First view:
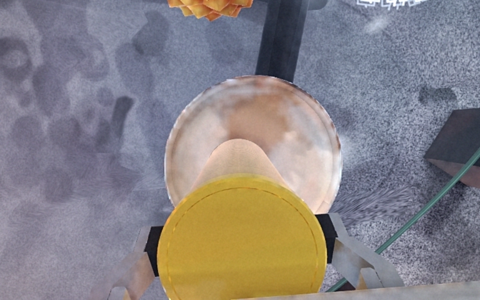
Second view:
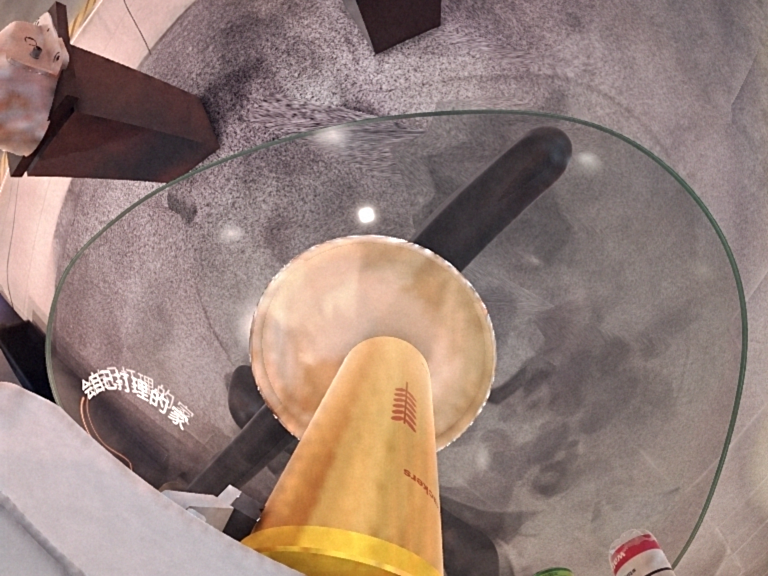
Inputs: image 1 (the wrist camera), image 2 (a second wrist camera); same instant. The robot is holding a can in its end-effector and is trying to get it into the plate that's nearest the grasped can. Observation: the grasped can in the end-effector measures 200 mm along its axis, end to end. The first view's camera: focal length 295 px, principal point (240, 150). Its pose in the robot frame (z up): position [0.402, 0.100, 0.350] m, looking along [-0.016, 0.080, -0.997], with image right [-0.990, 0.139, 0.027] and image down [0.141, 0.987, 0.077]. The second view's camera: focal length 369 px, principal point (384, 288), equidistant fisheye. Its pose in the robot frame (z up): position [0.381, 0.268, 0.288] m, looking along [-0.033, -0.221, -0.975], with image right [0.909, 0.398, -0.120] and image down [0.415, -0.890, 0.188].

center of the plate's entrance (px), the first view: (253, 166)
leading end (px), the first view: (238, 169)
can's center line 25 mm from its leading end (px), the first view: (238, 174)
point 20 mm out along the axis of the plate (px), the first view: (254, 169)
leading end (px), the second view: (385, 377)
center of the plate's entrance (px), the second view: (366, 365)
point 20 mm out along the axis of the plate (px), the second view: (361, 375)
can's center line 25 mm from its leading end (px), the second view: (382, 391)
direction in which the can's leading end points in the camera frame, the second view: [0.08, -0.15, 0.98]
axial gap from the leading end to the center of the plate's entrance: 6 mm
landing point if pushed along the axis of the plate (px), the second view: (386, 374)
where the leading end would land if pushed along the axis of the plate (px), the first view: (238, 168)
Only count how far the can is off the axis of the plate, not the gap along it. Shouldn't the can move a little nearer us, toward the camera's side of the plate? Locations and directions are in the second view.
Yes
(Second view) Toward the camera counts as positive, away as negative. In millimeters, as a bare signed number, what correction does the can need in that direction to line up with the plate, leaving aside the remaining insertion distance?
2
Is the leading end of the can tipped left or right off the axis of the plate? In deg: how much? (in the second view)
1.4 deg left
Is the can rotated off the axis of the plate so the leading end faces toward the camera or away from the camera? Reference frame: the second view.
away
